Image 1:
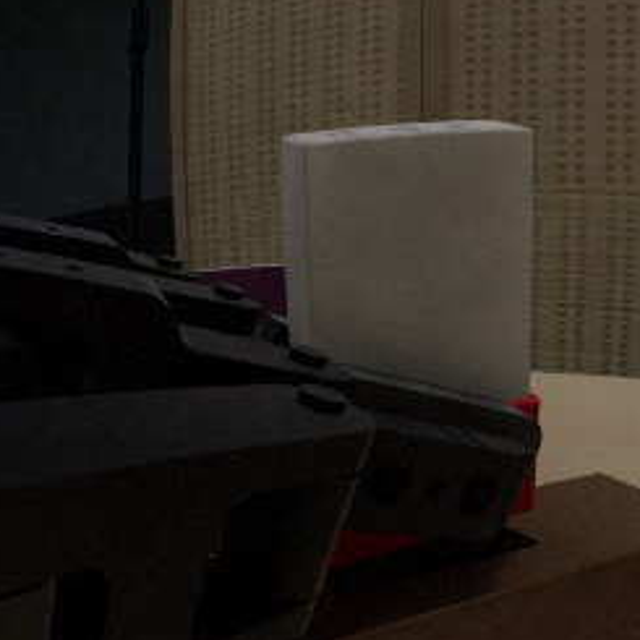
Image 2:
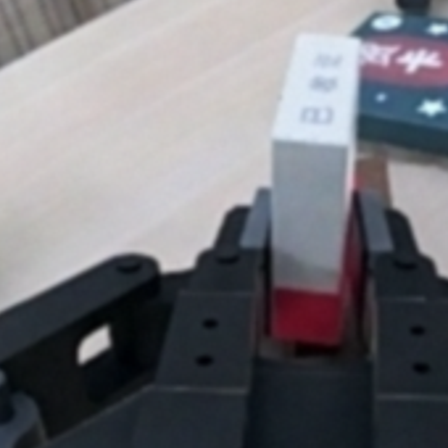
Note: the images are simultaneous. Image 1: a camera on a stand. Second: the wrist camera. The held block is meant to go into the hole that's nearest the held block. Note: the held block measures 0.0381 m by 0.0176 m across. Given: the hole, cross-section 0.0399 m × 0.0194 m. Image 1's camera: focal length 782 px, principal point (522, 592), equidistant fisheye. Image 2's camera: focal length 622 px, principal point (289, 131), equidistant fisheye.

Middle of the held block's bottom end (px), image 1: (416, 512)
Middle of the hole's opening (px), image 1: (419, 550)
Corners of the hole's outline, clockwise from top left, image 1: (295, 558), (481, 513), (541, 544), (340, 599)
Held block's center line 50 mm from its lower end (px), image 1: (408, 229)
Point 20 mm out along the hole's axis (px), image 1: (416, 442)
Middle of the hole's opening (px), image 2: (321, 296)
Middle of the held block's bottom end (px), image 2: (313, 279)
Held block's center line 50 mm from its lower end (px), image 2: (318, 141)
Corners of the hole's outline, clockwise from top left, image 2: (290, 248), (355, 241), (359, 352), (282, 359)
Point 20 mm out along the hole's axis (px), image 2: (308, 245)
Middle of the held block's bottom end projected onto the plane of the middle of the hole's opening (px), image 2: (318, 295)
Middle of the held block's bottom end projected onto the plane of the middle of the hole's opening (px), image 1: (417, 548)
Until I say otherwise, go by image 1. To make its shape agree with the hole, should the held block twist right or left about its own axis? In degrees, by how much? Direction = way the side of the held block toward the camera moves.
Right, 7°
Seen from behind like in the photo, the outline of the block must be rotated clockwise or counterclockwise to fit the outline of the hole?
counterclockwise
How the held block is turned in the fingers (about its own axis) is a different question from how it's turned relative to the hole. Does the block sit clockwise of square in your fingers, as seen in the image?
Yes
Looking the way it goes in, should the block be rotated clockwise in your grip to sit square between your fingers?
No
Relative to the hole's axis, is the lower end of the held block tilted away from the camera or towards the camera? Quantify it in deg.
Away, 14°
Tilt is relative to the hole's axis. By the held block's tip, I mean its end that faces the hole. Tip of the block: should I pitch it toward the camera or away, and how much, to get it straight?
Toward, 14°
